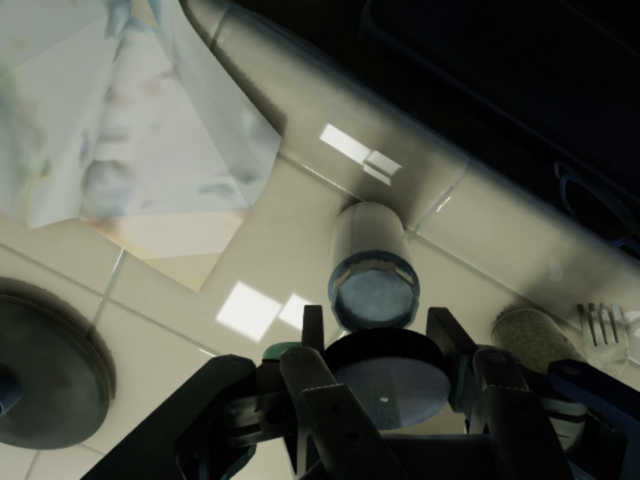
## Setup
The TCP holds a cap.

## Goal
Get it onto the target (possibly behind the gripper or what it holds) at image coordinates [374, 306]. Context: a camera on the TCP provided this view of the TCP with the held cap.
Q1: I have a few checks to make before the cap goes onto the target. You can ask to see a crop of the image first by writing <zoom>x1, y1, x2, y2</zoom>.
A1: <zoom>290, 250, 520, 480</zoom>
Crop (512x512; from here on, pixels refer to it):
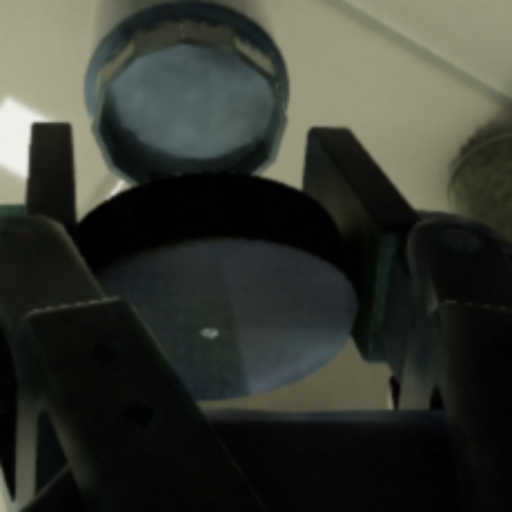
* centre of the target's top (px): [188, 124]
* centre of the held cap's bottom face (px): [200, 260]
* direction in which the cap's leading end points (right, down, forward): [0.00, -0.63, 0.78]
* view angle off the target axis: 32 degrees
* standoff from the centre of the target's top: 38.5 mm
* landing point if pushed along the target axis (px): [188, 128]
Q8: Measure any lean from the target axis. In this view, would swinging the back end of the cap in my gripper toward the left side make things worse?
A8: No
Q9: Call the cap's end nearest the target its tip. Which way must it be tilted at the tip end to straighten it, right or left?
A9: right
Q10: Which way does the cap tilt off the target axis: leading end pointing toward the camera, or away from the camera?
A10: toward
